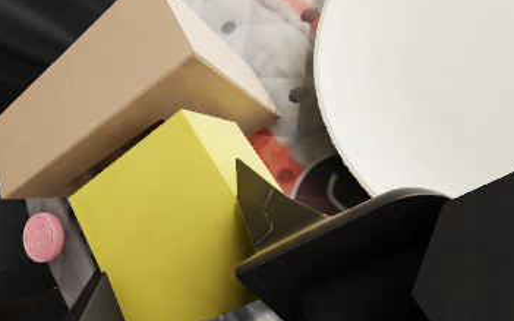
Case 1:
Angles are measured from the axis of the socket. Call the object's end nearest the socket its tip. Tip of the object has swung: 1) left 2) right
1
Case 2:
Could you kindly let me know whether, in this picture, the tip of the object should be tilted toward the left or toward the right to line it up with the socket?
The tip should be tilted toward the right.
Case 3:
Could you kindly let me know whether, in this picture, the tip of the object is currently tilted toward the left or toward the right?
The tip is tilted toward the left.
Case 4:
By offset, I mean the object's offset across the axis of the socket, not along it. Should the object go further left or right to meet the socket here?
left
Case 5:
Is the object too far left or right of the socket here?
right
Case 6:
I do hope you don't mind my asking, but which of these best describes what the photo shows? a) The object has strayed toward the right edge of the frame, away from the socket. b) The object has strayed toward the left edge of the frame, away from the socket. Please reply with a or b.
a
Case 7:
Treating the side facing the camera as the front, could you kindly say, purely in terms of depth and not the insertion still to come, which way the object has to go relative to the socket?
Toward the back
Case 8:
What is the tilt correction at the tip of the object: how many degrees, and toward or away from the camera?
3° away from the camera
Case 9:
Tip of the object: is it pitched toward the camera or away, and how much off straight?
Toward, 3°
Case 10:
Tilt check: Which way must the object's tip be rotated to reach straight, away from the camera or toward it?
The tip must be rotated 3° away from the camera.
